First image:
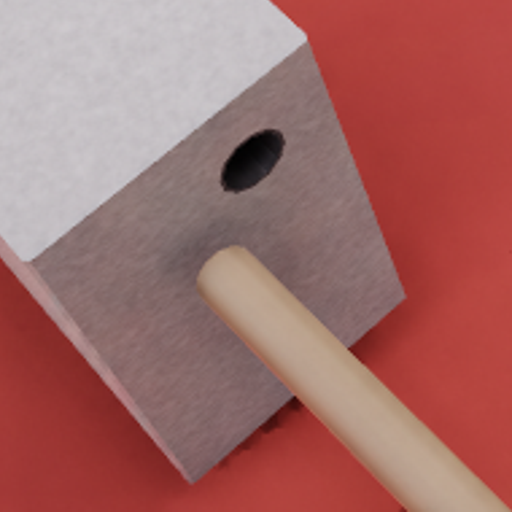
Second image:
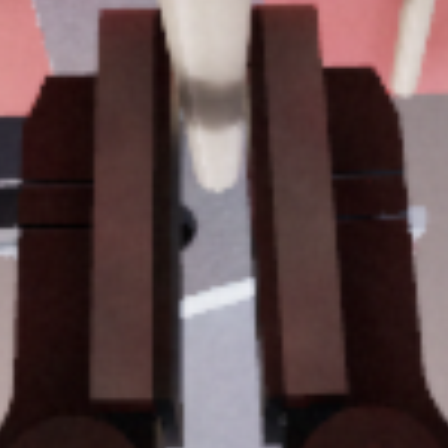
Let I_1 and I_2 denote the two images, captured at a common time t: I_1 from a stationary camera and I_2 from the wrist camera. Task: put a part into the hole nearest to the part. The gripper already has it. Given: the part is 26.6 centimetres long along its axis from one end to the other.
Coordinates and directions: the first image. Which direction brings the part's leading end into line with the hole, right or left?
Right

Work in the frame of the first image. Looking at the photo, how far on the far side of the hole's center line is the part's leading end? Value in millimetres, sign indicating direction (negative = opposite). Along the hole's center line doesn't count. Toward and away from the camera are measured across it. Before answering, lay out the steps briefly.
Leading end at [219, 269], hole at [252, 161]
Gap along the axis ≈ 4.1 mm
Pushed straight in, it lands at [196, 244]
Its miss has a component of 22.0 px to the far side
Scale that way ≈ 4.99 px/mm
Offset = 22.0 / 4.99 = 4.4 mm
=> 4.4

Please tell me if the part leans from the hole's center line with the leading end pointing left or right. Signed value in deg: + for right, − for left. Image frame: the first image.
-2

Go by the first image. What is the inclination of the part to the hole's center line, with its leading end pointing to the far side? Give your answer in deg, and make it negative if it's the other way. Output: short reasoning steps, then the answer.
If it were straight, the part would be seen about 60° from end-on
It's seen about 57° from end-on
Its back end leans 60 - 57 = 3° to the near side, so its leading end points to the far side
=> 3

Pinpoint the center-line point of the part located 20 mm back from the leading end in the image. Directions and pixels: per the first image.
[340, 391]

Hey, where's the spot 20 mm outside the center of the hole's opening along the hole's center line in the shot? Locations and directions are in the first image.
[374, 283]

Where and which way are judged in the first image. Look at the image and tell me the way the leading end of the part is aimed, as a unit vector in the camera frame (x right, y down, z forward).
[-0.67, -0.51, 0.54]

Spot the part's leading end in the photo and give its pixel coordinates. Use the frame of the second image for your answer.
[217, 169]

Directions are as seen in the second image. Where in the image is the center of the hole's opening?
[170, 226]

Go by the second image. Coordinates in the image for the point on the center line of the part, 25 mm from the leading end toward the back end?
[215, 149]

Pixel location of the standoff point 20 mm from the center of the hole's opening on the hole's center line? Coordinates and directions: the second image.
[165, 210]

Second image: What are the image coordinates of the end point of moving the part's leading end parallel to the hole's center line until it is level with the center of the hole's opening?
[217, 173]
